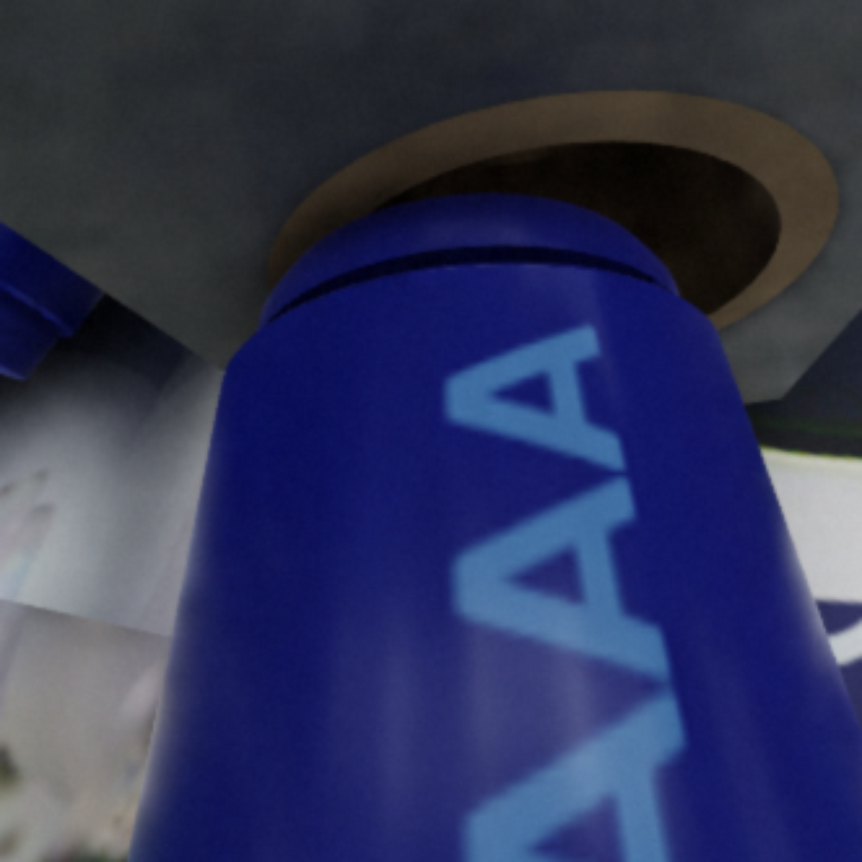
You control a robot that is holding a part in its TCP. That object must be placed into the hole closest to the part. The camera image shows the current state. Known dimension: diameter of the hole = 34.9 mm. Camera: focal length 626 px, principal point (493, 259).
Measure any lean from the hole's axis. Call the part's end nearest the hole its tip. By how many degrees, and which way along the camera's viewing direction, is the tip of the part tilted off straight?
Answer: 4° away from the camera

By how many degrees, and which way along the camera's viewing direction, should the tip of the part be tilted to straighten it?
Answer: 4° toward the camera

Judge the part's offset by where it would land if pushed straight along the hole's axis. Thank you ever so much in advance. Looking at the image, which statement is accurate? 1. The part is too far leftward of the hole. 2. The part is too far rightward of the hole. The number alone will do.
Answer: 1

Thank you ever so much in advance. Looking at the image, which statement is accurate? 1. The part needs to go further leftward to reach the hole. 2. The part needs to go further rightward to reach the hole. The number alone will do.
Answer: 2

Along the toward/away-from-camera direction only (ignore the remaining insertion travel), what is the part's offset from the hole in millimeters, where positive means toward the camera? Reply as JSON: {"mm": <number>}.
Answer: {"mm": 2}

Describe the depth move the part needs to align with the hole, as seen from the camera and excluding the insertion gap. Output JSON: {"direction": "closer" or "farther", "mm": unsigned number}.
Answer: {"direction": "farther", "mm": 2}

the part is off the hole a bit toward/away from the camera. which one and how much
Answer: toward, 2 mm
